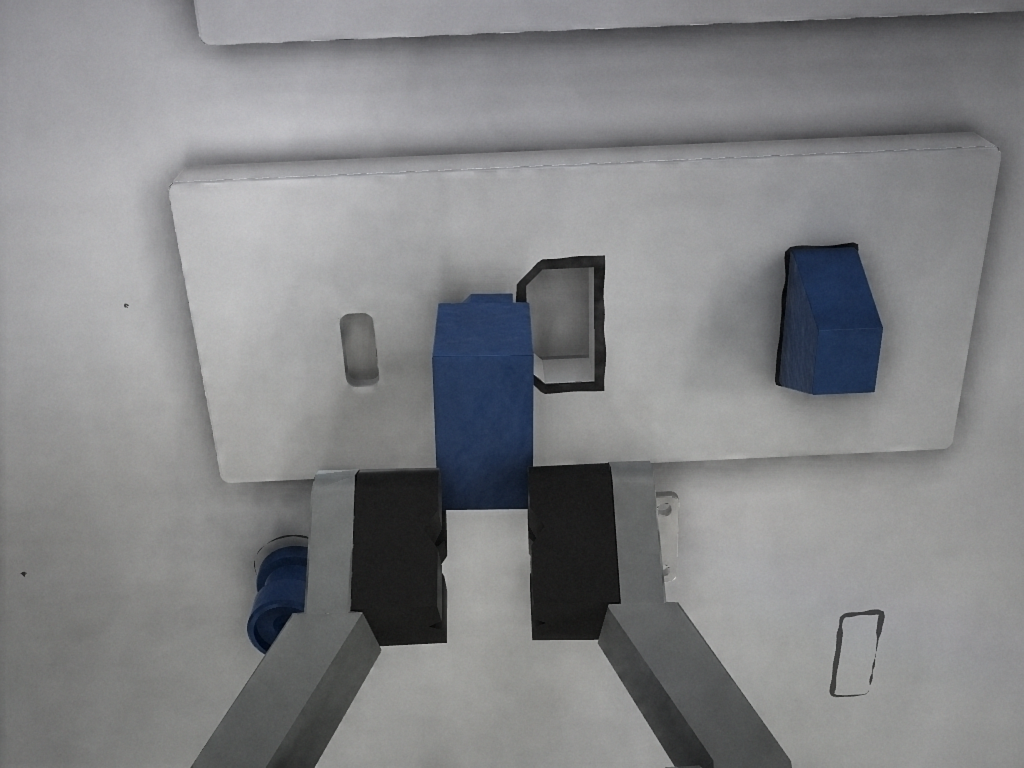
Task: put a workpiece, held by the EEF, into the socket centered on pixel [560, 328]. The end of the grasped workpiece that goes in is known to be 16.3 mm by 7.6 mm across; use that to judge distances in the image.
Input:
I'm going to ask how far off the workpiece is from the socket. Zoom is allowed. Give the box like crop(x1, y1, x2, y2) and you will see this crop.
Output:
crop(280, 140, 680, 540)
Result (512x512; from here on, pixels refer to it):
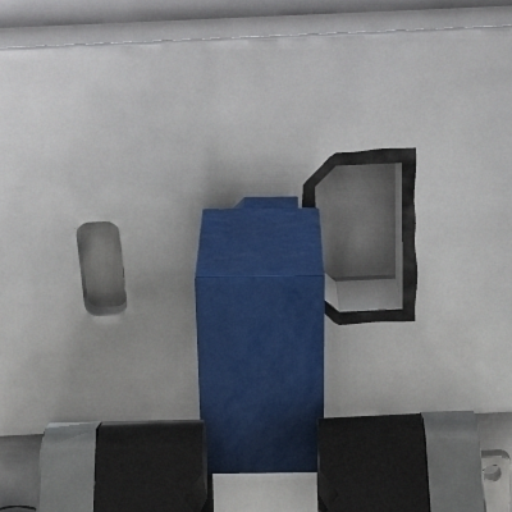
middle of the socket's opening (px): (359, 240)
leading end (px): (262, 267)
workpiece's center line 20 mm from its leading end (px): (261, 353)
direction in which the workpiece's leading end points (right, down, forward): [-0.02, -0.44, 0.90]
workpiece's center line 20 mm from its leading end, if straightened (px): (265, 357)
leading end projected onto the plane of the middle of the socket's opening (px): (262, 238)

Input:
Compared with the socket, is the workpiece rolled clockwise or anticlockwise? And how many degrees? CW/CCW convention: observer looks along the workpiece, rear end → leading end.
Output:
clockwise, 2°

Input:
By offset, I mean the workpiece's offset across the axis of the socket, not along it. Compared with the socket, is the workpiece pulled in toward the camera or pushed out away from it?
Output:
Pulled in

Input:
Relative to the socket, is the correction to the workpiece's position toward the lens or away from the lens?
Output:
Away from the lens

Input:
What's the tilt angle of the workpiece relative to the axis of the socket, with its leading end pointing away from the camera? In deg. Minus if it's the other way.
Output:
+1

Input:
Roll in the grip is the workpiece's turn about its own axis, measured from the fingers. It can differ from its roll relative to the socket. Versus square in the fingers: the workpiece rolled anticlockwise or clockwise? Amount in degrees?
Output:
clockwise, 1°
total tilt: 1°
